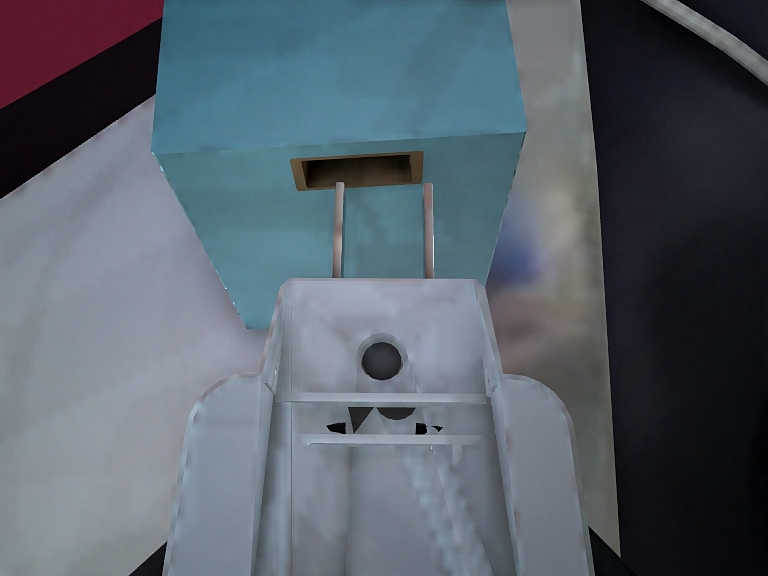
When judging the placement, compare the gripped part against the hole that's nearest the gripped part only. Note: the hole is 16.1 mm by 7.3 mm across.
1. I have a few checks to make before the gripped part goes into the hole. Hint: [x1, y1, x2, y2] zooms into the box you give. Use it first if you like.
[210, 136, 650, 576]
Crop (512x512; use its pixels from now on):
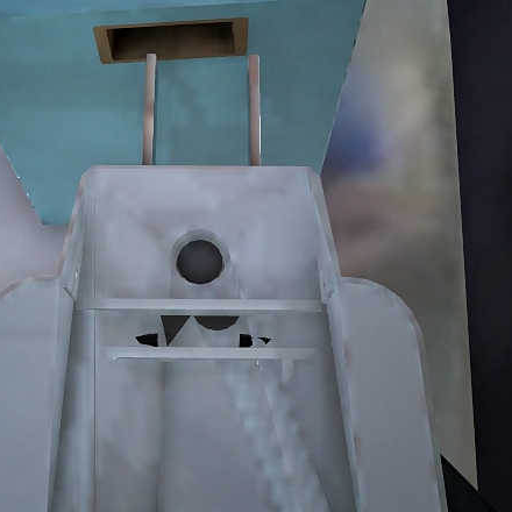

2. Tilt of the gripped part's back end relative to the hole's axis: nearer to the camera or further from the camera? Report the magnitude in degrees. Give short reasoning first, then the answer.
If it were straight, the gripped part would be seen about 58° from end-on
It's seen about 61° from end-on
Its back end leans 61 - 58 = 3° further from the camera, so its leading end points nearer to the camera
Final answer: further, 3°

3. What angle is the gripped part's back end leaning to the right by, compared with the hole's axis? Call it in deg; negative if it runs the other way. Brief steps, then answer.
Leading end at (202,63)
50 mm back along its center line: (198,488)
If it were straight, that would be at (231,486)
The difference has a component of 33.8 px to the left
At about 9.77 px/mm, that's 33.8 / 9.77 = 3.5 mm
Its back end leans asin(3.5 / 50) = 4° that way, so its leading end points to the right
Final answer: -4
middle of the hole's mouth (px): (172,41)
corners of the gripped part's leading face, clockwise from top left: (145,52), (259,53), (256,73), (148,72)
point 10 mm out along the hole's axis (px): (176,110)
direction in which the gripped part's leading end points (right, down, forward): [0.01, -0.93, 0.36]
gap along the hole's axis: 3.7 mm
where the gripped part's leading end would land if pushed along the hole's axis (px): (200,38)
